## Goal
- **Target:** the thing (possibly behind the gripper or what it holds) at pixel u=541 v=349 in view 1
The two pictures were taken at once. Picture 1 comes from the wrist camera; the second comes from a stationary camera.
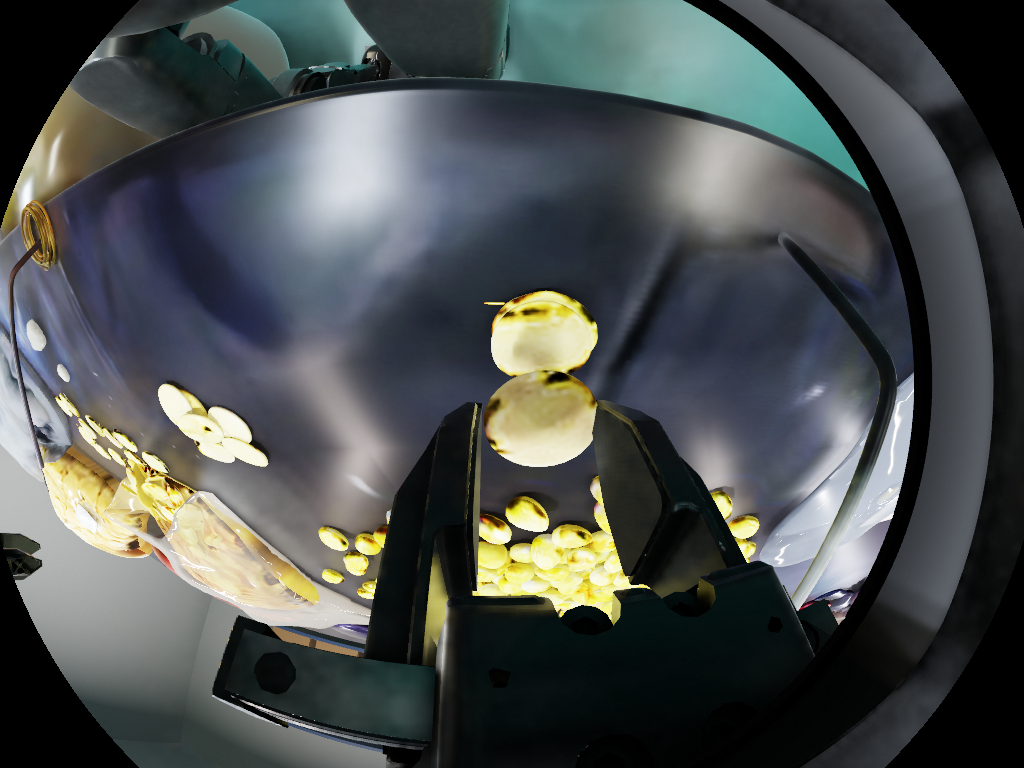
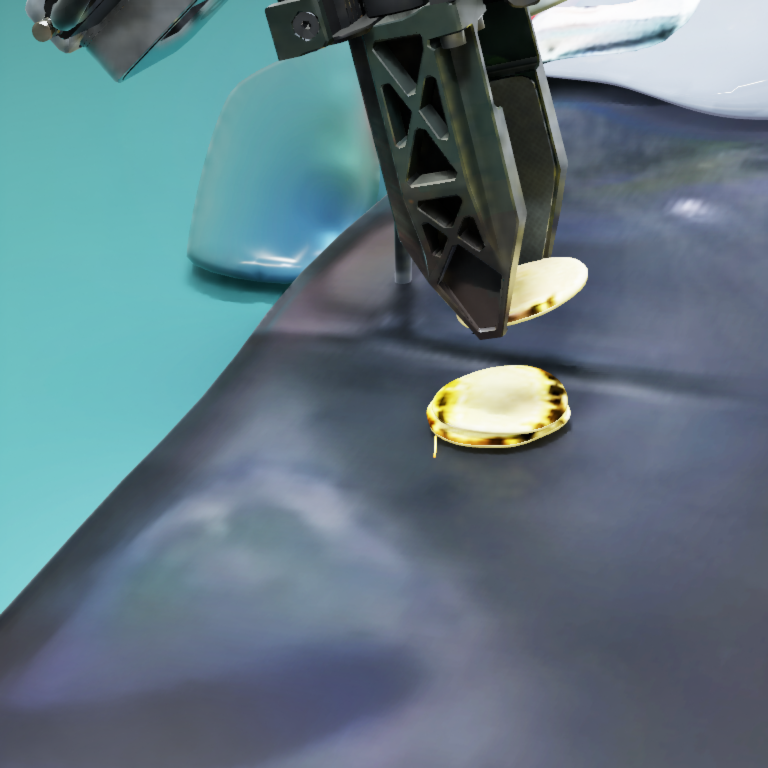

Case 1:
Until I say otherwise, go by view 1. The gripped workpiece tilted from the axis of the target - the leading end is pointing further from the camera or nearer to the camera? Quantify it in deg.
further, 17 degrees

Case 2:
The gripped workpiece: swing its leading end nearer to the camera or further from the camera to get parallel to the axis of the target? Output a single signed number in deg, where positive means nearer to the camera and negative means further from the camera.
17

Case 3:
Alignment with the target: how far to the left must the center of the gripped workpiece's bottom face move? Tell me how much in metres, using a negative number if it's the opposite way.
-0.0003

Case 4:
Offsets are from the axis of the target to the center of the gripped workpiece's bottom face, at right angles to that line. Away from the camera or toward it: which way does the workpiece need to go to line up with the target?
toward
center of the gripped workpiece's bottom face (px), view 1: [542, 419]
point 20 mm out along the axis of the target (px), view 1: [542, 391]
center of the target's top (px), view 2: [504, 394]
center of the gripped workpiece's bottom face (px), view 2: [524, 299]
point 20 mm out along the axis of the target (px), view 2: [500, 319]
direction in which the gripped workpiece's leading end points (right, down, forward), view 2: [0.36, 0.86, 0.36]
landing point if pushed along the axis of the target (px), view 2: [529, 395]
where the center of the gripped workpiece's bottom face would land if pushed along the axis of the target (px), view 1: [540, 363]
